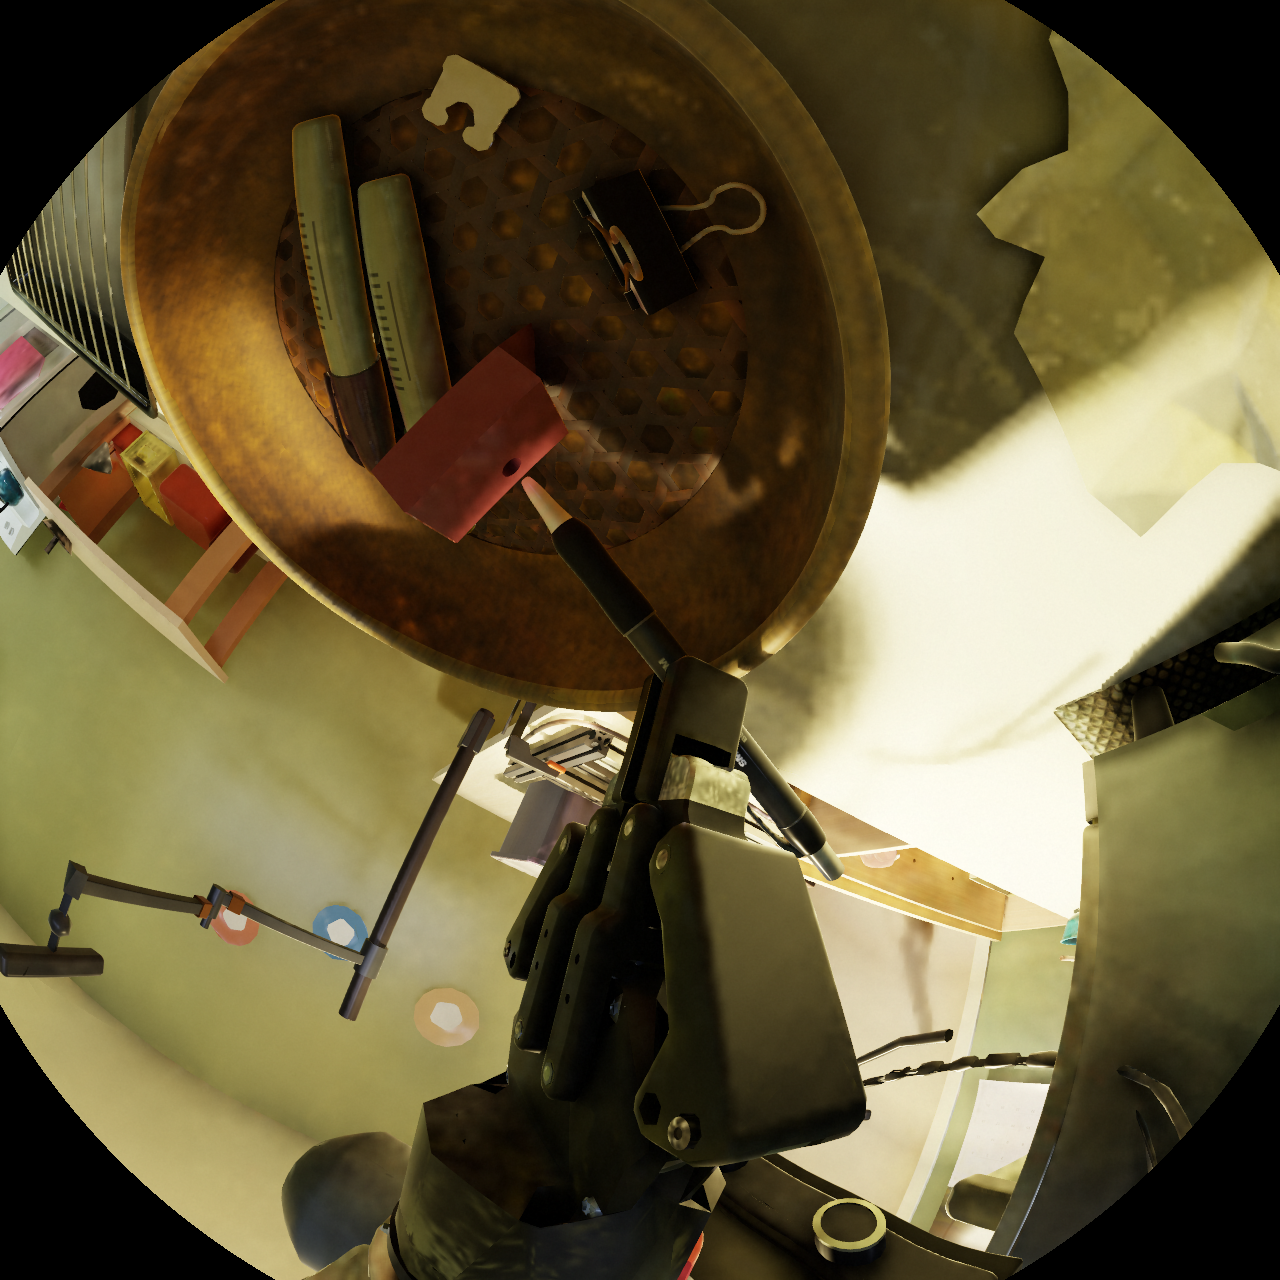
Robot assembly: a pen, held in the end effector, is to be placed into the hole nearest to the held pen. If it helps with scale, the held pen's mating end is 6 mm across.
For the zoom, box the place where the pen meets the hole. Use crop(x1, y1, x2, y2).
crop(490, 410, 640, 560)
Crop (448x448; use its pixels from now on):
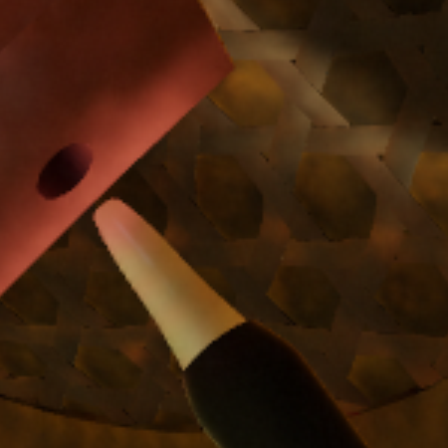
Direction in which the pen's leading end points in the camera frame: [-0.62, -0.78, -0.04]
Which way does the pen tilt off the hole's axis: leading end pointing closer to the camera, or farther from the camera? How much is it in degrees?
Closer, 10°
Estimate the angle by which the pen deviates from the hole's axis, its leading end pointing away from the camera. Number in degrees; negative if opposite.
-10
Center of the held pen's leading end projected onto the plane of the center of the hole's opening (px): (57, 162)
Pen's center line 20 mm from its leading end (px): (237, 372)
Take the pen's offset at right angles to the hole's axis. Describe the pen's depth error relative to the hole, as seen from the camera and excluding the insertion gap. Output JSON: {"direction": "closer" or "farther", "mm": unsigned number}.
{"direction": "closer", "mm": 2.1}
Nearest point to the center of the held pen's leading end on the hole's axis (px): (112, 216)
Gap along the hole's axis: 7.3 mm
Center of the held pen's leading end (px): (105, 207)
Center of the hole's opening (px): (65, 171)
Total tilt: 13°
